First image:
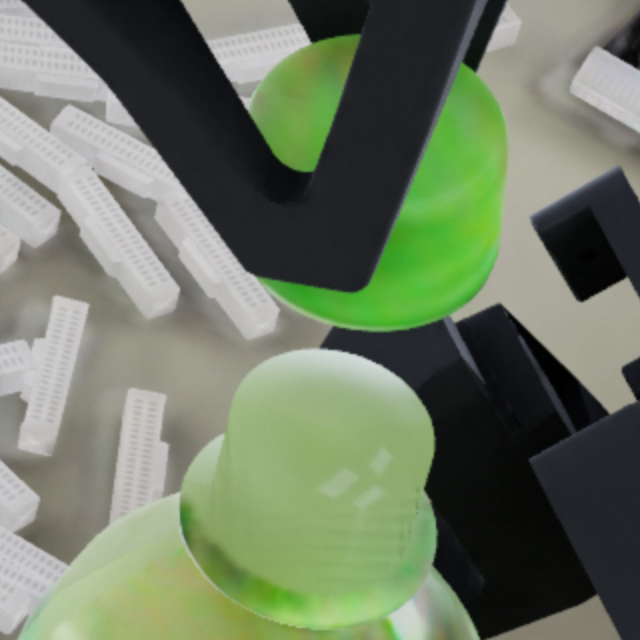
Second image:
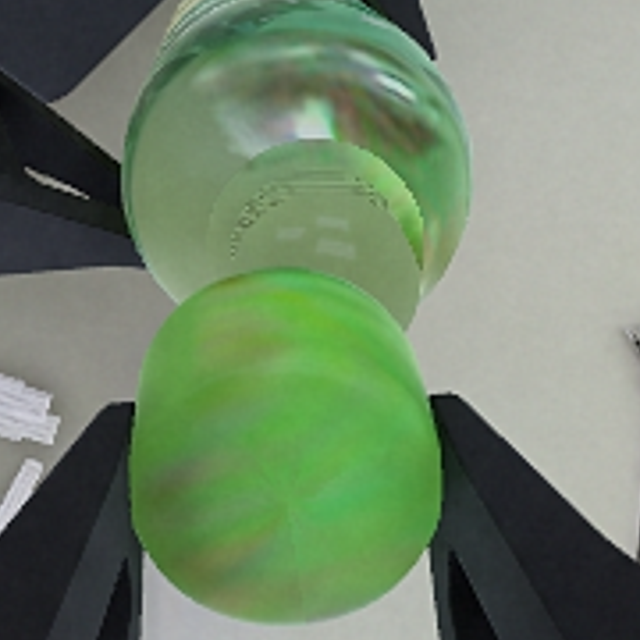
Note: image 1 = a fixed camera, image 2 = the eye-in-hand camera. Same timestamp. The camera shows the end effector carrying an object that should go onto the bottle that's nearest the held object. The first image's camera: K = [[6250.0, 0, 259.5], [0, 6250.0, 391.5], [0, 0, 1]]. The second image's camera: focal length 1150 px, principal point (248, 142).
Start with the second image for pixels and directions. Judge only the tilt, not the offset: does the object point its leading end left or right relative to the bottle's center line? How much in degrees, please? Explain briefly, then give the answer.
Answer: Leading end at (279, 392)
10 mm back along its center line: (282, 444)
If it were straight, that would be at (282, 434)
The difference has a component of 2.0 px left
At about 10.16 px/mm, that's 2.0 / 10.16 = 0.2 mm
Its rear end leans asin(0.2 / 10) = 1° that way, so its leading end points right
So: 1° right
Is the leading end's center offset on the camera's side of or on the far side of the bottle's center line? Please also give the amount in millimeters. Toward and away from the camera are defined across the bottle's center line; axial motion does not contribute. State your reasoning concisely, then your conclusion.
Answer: The second image: leading end at (279, 392), bottle at (325, 287)
The first image: leading end at (366, 238), bottle at (333, 427)
Let g be the gap along the axis, d the offset away from the second image's camera, and s the offset to the right in the second image
s ≈ -7.1 mm
In the second image it looks 9.7 mm out along the axis: 0.33 g + 0.94 d + 0.07 s = 9.7
In the first image it looks 21.7 mm out along the axis: 0.67 g + 0.01 d - 0.74 s = 21.7
Solving: g = 24.5 mm, d = 2.2 mm
So: 2.2 mm to the far side
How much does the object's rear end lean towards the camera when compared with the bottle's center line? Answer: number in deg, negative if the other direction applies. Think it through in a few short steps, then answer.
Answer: If it were straight, the object would be seen about 24° from end-on
It's seen about 30° from end-on
Its rear end leans 30 - 24 = 6° away from the camera, so its leading end points towards the camera
So: -6
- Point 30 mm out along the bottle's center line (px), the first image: (383, 255)
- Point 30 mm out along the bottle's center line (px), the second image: (347, 382)
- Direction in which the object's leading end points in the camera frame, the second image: [-0.01, -0.31, 0.95]
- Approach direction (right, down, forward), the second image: [-0.01, -0.20, 0.98]
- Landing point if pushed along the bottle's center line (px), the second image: (272, 314)
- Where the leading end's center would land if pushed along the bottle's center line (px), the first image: (326, 378)
